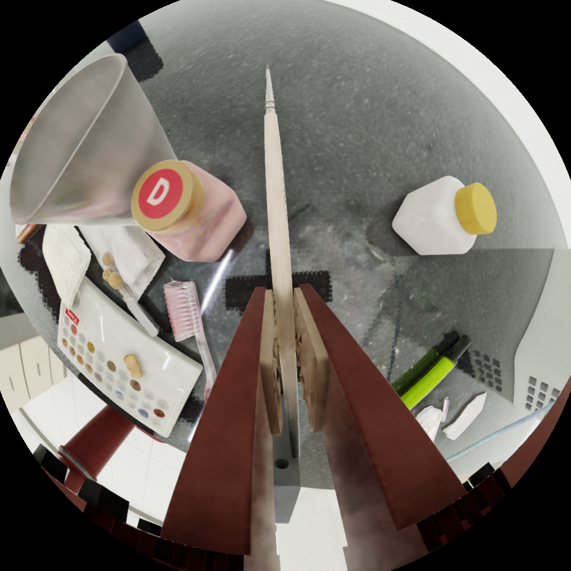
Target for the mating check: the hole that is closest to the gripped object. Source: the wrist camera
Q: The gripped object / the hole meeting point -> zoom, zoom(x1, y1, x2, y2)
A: zoom(240, 400, 340, 500)
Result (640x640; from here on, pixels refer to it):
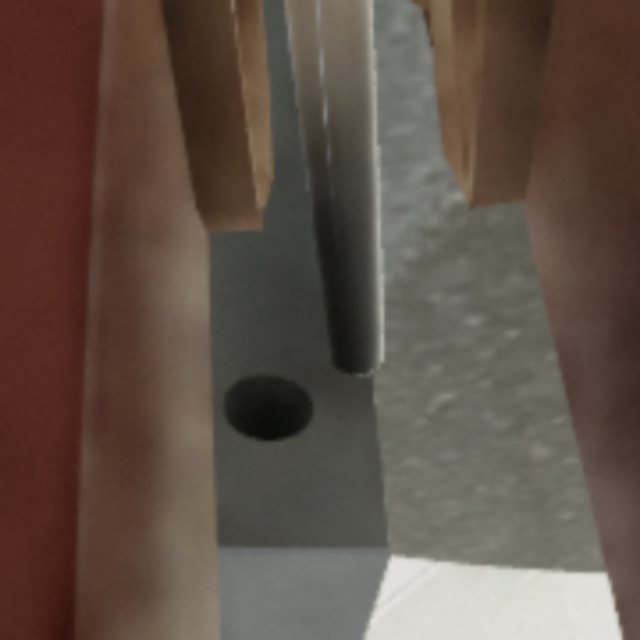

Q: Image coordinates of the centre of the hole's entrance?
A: (267, 407)

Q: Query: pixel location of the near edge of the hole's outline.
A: (260, 440)

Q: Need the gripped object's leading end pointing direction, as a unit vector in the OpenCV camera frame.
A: [0.07, 0.99, 0.10]

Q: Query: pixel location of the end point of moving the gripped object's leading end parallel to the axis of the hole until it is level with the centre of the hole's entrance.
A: (354, 382)

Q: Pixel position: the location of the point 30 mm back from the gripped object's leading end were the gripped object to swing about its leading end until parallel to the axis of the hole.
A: (410, 98)

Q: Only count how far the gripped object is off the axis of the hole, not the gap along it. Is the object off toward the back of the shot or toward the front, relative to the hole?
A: Toward the back

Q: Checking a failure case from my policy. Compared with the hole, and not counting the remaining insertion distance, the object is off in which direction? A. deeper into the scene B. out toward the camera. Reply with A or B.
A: A

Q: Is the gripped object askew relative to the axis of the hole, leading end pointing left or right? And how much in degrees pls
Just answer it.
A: Right, 9 degrees

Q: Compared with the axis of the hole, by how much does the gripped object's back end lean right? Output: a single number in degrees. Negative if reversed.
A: -9

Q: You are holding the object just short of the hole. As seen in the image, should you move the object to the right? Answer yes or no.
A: No

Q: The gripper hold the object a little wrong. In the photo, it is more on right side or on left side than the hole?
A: Right side

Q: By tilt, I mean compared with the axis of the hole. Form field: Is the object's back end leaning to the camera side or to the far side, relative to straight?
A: The back end leans 2° to the camera side.
